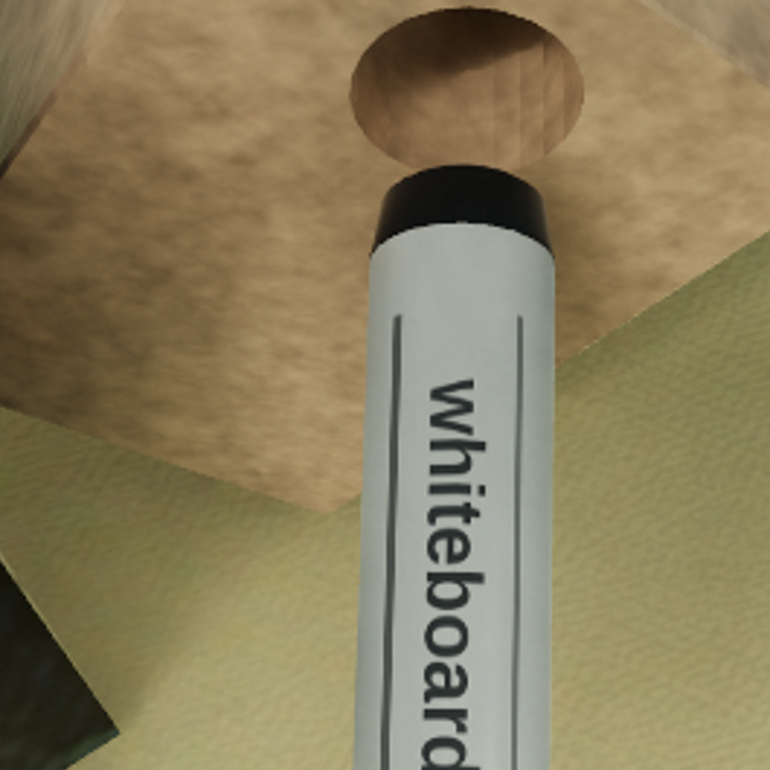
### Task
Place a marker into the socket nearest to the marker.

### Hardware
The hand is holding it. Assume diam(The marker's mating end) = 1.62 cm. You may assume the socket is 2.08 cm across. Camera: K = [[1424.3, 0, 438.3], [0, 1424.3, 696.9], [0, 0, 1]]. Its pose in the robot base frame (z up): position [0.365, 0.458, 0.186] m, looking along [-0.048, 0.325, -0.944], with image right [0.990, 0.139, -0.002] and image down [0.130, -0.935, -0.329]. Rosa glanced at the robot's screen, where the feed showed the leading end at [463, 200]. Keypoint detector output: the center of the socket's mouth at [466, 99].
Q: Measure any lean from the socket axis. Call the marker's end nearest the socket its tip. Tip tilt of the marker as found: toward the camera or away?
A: As found, the tip is tilted 9° toward the camera.

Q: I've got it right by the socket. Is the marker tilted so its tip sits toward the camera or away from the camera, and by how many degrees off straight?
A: Tip toward the camera, 9°

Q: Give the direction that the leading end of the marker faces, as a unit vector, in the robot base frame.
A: [-0.11, 0.98, 0.16]

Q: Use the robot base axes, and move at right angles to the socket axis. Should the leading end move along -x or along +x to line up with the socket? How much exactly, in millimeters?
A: +x, 0.2 mm

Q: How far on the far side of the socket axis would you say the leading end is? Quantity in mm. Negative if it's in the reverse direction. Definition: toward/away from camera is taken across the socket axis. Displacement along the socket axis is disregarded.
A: +1.8

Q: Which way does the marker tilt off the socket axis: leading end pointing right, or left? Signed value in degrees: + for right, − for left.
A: +1

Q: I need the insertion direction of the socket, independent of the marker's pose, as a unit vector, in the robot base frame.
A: [-0.13, 0.99, 0.00]

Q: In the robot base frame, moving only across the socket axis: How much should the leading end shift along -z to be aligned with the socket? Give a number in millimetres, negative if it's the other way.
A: -1.8
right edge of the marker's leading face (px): [547, 201]
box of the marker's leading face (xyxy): [379, 154, 547, 241]
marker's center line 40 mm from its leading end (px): [454, 643]
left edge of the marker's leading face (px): [379, 199]

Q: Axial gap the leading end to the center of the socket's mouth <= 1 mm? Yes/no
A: no
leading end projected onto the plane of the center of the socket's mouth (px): [464, 113]
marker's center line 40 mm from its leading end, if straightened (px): [460, 620]
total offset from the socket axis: 1.8 mm
